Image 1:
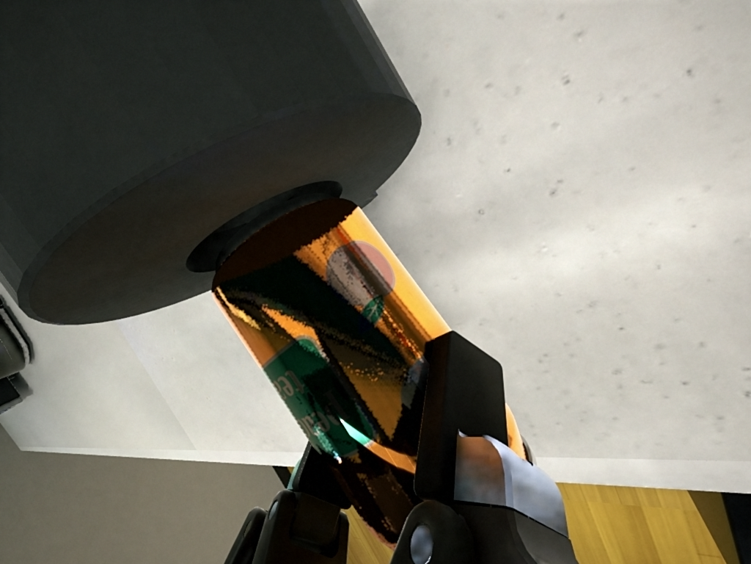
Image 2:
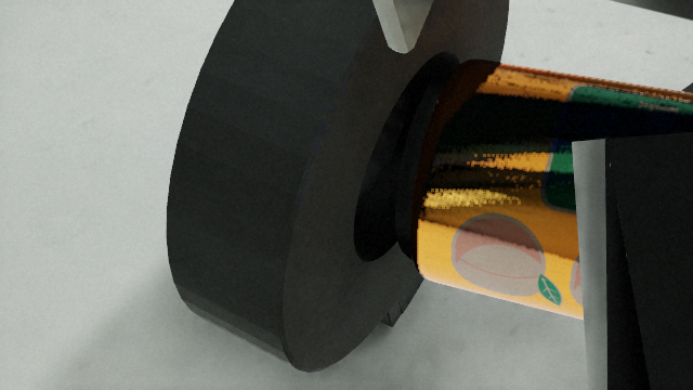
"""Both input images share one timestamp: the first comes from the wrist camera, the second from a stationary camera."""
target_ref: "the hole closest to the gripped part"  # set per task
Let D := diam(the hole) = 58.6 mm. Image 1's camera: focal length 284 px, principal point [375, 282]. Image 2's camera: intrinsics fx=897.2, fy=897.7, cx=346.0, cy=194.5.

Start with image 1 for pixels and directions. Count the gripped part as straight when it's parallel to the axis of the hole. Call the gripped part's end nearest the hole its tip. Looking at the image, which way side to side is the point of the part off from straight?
Left
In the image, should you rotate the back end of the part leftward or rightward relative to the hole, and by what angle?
Leftward, 2.8°
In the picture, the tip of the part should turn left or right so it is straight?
right
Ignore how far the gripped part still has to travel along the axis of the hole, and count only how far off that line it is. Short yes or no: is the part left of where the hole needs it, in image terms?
No
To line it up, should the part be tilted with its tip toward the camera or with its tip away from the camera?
Tilt it 9.9° with its tip toward the camera.
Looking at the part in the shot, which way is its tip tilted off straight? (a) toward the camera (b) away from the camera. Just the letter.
b
